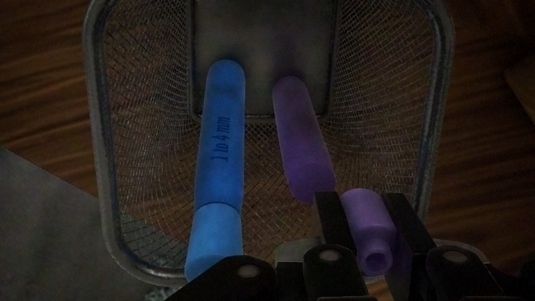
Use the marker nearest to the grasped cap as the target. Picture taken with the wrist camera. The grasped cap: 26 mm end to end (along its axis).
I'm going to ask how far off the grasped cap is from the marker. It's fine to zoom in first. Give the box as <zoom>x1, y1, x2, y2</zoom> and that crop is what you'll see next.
<zoom>220, 110, 410, 300</zoom>
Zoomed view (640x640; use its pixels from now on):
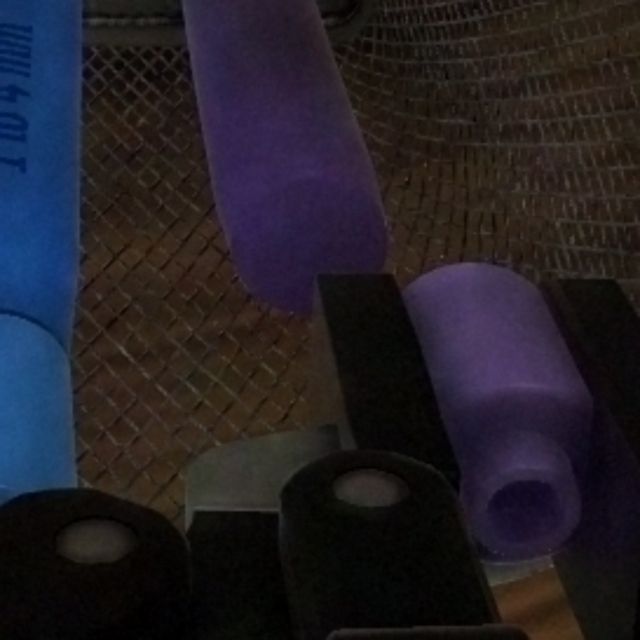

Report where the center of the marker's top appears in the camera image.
(310, 247)

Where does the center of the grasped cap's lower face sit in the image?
(465, 335)

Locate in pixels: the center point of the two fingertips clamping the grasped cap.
(457, 379)

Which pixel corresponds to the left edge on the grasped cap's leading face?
(378, 357)

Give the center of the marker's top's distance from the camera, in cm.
18.6 cm

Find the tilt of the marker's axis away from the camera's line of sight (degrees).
29°

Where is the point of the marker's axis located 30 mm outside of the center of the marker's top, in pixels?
(346, 418)

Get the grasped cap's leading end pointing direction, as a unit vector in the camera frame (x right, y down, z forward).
[-0.02, -0.44, 0.90]

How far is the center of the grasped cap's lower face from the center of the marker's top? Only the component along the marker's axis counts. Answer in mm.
18 mm

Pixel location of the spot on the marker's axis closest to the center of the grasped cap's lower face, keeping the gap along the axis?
(330, 343)

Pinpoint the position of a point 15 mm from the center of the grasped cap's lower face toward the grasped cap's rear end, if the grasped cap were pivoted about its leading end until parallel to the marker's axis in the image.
(497, 430)

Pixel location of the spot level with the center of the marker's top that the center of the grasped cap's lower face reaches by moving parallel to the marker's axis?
(432, 239)

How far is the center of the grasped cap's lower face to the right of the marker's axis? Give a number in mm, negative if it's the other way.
+12

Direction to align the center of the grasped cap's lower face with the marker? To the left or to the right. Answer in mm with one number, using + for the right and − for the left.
-12
